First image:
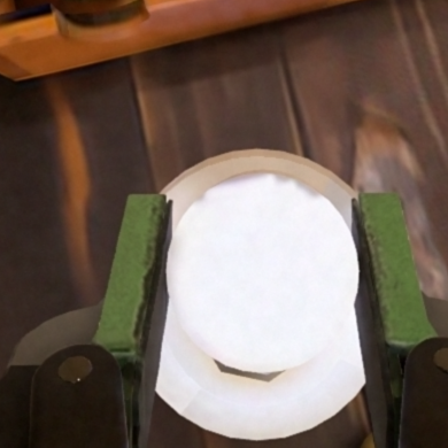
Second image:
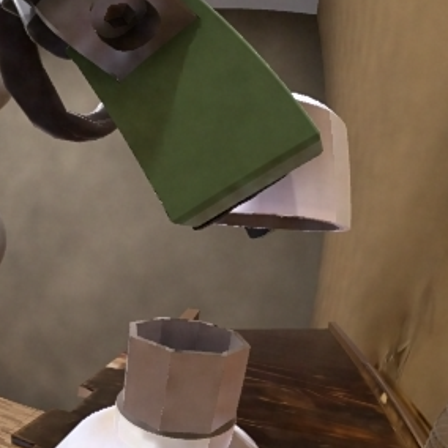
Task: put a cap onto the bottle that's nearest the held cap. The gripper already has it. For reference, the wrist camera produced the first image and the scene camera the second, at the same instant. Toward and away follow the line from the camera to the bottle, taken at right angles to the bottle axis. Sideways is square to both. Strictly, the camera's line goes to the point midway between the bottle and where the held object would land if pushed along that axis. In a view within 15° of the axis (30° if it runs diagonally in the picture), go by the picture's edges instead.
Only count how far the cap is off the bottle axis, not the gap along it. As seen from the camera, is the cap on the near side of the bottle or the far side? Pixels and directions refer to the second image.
near
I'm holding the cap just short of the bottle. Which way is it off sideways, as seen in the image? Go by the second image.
Right.
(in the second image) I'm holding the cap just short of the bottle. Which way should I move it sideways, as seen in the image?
Left.
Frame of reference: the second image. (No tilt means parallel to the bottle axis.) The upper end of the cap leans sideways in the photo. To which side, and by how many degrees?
Left, 4°
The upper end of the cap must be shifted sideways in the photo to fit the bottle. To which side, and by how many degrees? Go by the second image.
Right, 4°
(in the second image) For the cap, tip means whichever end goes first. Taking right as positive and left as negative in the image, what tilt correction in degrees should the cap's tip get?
-4°
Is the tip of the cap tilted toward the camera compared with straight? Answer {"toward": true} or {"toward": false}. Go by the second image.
{"toward": true}
